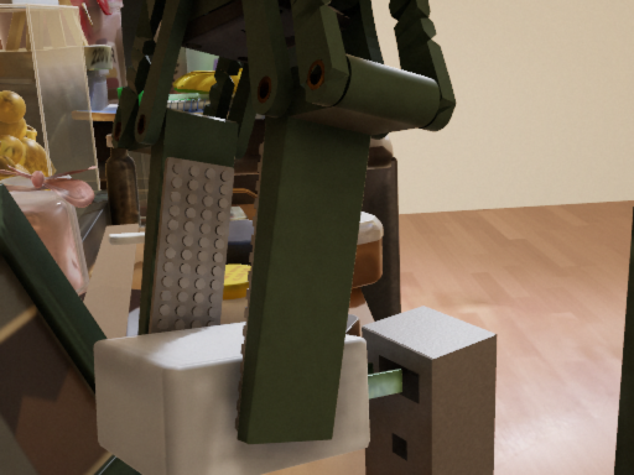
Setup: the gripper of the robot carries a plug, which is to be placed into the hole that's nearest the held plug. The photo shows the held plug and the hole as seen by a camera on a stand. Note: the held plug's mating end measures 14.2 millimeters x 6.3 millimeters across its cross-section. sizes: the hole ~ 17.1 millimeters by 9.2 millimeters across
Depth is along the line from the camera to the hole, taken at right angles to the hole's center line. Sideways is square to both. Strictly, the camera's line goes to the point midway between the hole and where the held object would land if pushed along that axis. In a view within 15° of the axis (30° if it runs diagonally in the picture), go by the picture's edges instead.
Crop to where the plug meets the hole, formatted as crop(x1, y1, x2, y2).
crop(320, 320, 450, 450)
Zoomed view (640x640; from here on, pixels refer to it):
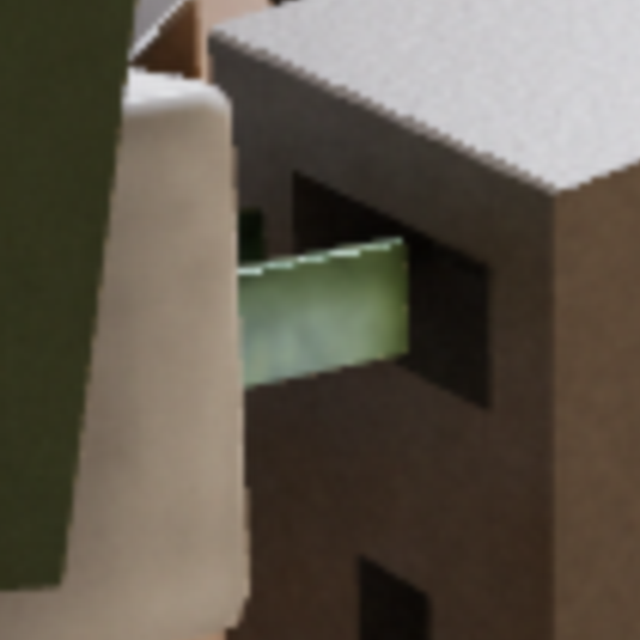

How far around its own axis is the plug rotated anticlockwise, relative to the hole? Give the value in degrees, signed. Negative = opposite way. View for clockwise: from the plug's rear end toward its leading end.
12

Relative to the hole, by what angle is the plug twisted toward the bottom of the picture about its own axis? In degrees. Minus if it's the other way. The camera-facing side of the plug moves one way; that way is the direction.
-12

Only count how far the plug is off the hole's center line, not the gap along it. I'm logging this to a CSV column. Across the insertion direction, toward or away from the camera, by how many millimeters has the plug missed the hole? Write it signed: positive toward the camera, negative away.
1

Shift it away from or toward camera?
Away

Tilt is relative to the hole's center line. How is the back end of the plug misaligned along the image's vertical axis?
Tilted up

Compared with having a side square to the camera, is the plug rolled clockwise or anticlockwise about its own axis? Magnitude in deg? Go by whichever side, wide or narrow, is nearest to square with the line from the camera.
clockwise, 15 deg
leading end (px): [329, 278]
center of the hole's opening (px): [389, 288]
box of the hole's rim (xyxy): [292, 168, 491, 414]
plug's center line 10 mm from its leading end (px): [189, 304]
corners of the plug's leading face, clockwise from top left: [251, 205], [408, 241], [412, 353], [255, 312]
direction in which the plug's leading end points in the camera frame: [0.83, -0.05, 0.56]
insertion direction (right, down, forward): [0.81, -0.19, 0.55]
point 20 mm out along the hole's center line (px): [115, 396]
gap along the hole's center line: 4 mm
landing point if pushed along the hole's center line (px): [386, 256]
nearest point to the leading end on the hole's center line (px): [332, 310]
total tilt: 8 deg
